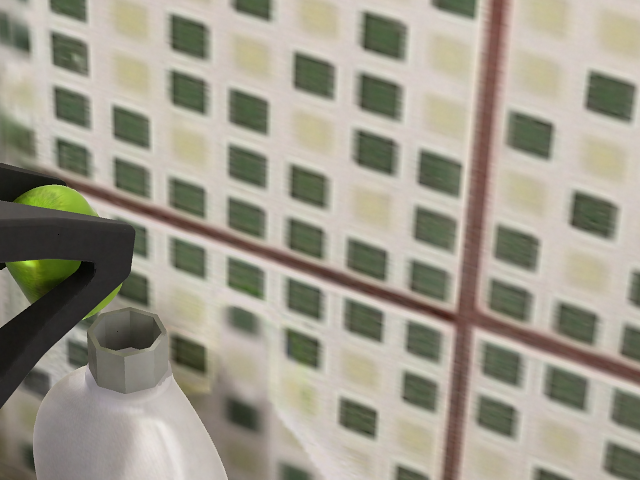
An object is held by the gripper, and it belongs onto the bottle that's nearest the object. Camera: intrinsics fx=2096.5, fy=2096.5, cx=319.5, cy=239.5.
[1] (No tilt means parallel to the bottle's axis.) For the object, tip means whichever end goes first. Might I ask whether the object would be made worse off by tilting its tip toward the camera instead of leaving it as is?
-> No
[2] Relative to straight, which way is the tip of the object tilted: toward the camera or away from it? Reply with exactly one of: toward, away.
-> away
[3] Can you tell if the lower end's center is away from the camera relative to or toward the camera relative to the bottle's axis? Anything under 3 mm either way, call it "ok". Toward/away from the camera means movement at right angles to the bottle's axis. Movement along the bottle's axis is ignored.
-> Toward
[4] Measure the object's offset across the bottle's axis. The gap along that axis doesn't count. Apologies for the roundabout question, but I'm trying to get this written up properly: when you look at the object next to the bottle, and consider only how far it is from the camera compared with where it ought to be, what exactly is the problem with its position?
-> It's too close to the camera
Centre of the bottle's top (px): (127, 331)
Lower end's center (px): (78, 282)
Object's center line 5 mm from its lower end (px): (71, 271)
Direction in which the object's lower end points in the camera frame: [0.27, 0.62, 0.74]
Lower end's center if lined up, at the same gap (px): (125, 271)
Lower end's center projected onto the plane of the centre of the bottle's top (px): (80, 342)
